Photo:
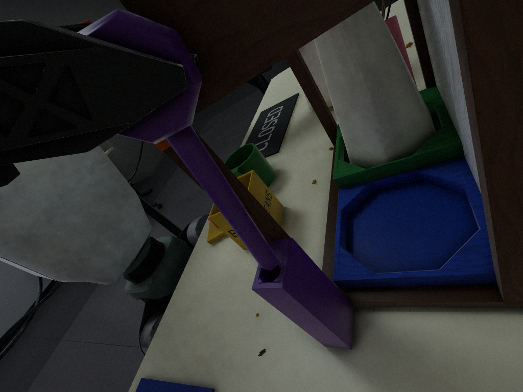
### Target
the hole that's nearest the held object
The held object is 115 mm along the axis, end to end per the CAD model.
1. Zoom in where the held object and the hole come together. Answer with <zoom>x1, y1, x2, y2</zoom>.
<zoom>210, 210, 310, 310</zoom>
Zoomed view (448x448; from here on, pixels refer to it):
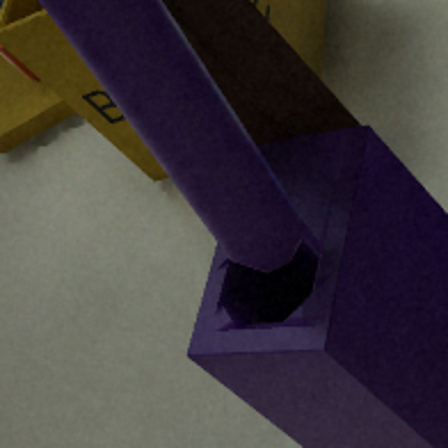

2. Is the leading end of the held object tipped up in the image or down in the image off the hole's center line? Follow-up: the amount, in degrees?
down, 8 deg

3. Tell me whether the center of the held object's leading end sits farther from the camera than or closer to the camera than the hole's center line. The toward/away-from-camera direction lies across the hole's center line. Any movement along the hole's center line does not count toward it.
closer

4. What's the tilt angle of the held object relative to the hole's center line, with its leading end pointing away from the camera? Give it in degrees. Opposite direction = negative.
6

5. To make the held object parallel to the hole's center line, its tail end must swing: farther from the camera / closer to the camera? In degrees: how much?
farther, 6 deg
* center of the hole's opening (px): (270, 273)
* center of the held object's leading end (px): (272, 246)
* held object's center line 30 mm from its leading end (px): (158, 81)
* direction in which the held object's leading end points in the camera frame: [0.41, 0.71, 0.57]
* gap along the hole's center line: 4.8 mm
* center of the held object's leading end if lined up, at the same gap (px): (248, 254)
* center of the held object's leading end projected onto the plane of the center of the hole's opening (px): (294, 266)
